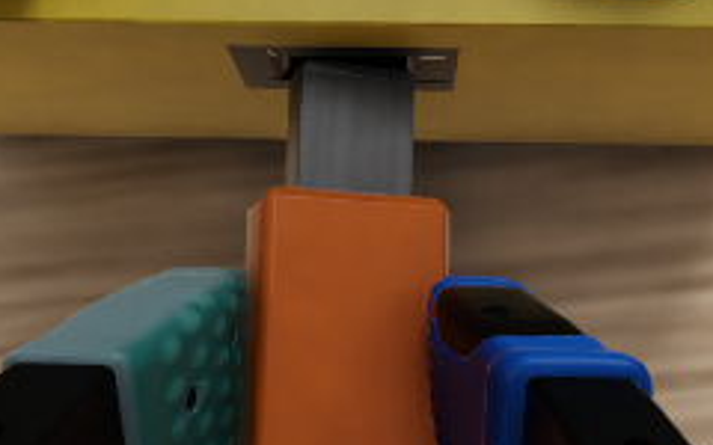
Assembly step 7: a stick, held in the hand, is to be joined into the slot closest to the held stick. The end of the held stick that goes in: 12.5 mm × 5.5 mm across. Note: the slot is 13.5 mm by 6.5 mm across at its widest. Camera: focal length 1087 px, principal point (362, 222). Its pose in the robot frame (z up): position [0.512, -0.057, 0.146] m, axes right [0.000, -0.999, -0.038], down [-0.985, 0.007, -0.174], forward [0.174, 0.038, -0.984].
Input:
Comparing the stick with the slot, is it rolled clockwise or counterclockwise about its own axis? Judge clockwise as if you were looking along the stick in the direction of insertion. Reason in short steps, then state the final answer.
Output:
Across its leading end, its midline runs from (294, 63) to (407, 75)
Matched to the slot, that would run from (293, 68) to (410, 70)
So it's rolled about 18° clockwise
Final answer: clockwise

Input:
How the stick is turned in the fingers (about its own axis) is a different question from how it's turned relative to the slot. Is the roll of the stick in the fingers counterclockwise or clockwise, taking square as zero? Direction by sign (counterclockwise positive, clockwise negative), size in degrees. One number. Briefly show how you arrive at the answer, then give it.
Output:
Across its leading end, its midline runs from (294, 63) to (407, 75)
Square in the fingers, that would run from (293, 69) to (410, 70)
So it's rolled about 18° clockwise
Final answer: -18

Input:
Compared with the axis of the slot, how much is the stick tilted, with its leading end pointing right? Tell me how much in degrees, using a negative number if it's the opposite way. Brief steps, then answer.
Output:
Leading end at (351, 69)
30 mm back along its center line: (344, 351)
If it were straight, that would be at (344, 351)
The difference has a component of 0.1 px left
At about 9.77 px/mm, that's 0.1 / 9.77 = 0.0 mm
Its rear end leans asin(0.0 / 30) = 0° that way
Final answer: 0

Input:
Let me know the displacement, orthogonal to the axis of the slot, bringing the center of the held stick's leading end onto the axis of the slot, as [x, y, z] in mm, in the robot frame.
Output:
[0.0, 0.8, -2.4]

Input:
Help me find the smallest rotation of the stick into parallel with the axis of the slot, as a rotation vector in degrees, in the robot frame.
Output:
[0, 1, 0]

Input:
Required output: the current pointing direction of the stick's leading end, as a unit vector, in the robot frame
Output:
[1.00, -0.03, 0.01]

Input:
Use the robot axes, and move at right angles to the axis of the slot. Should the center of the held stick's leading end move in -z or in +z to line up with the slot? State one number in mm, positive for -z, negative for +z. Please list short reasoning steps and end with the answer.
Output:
Move right ≈ -0.6 mm, along [-0.02, -1.00, -0.06]
Move away from the camera ≈ 2.5 mm, along [0.00, 0.06, -1.00]
z: -0.6 × -0.06 + 2.5 × -1.0 = -2.5 mm
Final answer: +2.5

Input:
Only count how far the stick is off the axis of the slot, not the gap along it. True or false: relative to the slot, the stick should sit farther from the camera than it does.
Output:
True

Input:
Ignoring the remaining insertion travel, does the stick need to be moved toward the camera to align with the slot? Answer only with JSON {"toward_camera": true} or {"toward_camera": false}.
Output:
{"toward_camera": false}

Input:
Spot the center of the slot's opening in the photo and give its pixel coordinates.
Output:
(345, 69)

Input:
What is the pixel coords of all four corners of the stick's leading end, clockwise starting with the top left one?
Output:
(300, 55), (415, 68), (399, 82), (289, 70)

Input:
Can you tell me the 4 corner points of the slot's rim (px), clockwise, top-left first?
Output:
(275, 57), (413, 58), (412, 80), (283, 79)

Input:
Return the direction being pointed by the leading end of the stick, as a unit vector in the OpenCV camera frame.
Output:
[0.02, -0.99, 0.16]

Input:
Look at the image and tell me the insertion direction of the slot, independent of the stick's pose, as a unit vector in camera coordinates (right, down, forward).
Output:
[0.02, -0.98, 0.17]

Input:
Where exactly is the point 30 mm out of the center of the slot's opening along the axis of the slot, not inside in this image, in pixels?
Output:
(338, 344)

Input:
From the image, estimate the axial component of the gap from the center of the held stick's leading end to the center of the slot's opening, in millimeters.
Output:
0.8 mm

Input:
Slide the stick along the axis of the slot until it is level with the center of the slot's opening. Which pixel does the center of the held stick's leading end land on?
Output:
(352, 62)

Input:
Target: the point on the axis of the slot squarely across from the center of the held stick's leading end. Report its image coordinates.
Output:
(345, 76)
